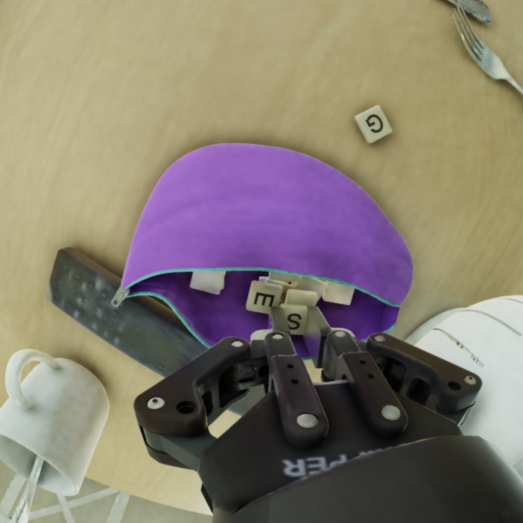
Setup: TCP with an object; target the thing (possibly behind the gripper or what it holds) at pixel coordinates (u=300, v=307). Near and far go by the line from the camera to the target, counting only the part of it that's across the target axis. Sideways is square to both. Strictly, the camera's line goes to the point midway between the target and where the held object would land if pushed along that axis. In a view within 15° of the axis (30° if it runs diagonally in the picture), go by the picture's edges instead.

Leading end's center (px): (292, 317)
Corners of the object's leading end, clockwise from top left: (280, 302), (310, 305), (304, 331), (275, 329)
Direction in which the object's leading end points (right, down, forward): [0.01, -0.38, 0.92]
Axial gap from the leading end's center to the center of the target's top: 0.2 cm
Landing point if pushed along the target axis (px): (292, 315)
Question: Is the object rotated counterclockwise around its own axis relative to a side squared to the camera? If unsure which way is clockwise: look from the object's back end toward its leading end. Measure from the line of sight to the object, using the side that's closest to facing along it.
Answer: No
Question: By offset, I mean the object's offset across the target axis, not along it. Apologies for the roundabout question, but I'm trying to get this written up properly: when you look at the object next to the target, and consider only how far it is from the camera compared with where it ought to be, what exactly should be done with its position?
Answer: Move it closer to the camera
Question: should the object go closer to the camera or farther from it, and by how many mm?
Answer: closer to the camera, 4 mm
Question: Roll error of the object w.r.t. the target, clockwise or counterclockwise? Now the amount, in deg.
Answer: 1.2 degrees counterclockwise
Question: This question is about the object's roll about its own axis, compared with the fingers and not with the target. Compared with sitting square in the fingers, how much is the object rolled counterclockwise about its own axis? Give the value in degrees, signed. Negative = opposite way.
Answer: -5.1
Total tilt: 0.3 degrees
